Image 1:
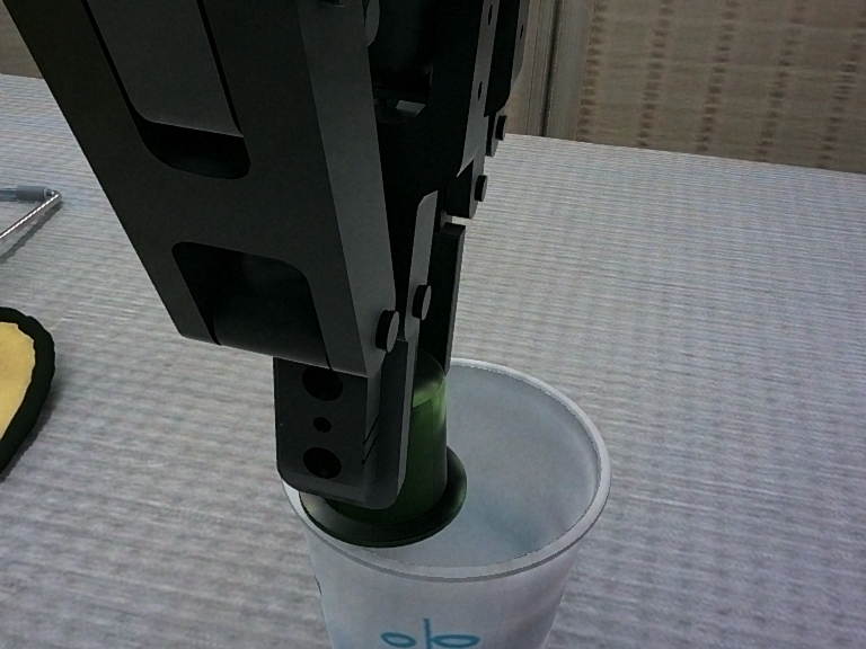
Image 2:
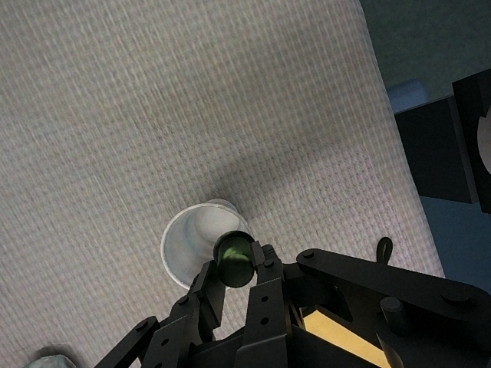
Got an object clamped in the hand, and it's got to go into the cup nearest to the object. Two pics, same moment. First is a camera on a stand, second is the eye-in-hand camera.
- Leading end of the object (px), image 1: (383, 485)
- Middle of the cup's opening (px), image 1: (445, 447)
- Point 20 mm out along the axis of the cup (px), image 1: (449, 375)
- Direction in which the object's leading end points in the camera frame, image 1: [-0.03, 0.85, 0.53]
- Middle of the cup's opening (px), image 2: (208, 249)
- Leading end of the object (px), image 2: (235, 251)
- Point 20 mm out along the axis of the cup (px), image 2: (204, 262)
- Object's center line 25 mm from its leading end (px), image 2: (236, 268)
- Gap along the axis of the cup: 3.9 mm
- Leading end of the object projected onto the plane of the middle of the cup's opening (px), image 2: (235, 249)
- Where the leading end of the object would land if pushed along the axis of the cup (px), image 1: (383, 499)

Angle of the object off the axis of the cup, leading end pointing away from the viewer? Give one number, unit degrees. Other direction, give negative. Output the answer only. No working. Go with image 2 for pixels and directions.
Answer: 0

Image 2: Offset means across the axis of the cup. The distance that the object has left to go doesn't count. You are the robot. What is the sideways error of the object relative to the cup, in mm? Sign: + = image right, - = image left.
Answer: +21.1 mm
